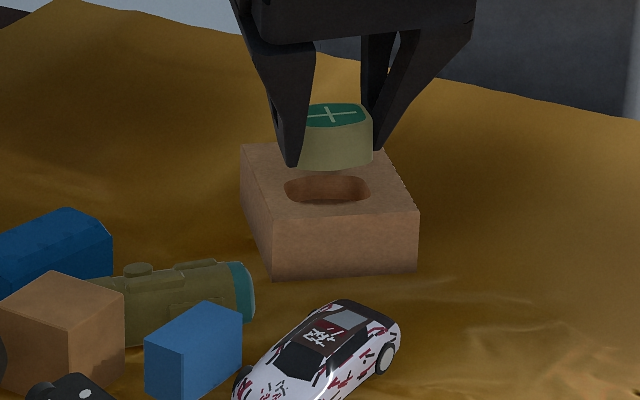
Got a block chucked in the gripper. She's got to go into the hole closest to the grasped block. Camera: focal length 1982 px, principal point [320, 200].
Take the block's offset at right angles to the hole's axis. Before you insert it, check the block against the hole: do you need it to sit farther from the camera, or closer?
Farther
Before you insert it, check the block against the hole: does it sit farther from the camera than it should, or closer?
Closer
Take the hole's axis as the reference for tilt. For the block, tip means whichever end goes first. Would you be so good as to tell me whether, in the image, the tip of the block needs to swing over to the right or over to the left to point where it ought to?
It needs to swing 2° over to the left.
